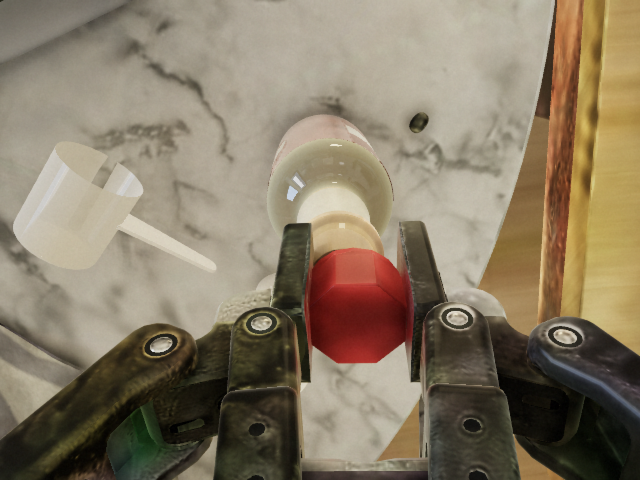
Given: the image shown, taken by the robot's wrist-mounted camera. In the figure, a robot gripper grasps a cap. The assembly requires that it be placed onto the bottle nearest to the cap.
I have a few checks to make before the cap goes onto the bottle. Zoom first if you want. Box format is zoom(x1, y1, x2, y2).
zoom(280, 200, 430, 350)
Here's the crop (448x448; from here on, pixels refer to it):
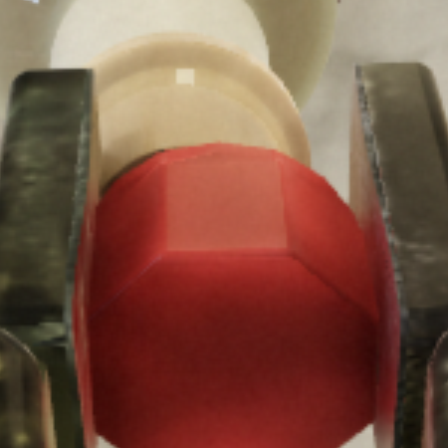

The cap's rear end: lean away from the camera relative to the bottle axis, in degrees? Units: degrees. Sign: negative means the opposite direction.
+13

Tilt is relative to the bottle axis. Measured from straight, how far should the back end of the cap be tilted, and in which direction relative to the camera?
13°, toward the camera

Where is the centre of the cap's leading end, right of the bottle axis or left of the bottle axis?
right

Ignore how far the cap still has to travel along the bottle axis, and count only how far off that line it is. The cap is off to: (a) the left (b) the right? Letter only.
b

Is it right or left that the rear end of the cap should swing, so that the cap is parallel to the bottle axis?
right

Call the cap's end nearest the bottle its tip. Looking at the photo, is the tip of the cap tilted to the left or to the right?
To the right.

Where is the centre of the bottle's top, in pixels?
(186, 242)

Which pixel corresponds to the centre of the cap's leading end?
(221, 263)

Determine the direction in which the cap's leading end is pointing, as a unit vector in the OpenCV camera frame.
[0.01, -0.51, 0.86]

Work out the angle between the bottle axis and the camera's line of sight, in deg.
21 deg

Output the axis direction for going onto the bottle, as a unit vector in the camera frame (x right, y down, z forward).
[-0.02, -0.30, 0.96]

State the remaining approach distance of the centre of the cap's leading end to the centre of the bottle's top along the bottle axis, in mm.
6.3 mm

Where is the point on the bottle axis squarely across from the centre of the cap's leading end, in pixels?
(190, 269)

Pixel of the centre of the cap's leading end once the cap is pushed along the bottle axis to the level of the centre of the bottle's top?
(215, 236)

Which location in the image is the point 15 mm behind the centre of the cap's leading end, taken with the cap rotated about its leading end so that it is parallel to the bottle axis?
(236, 337)
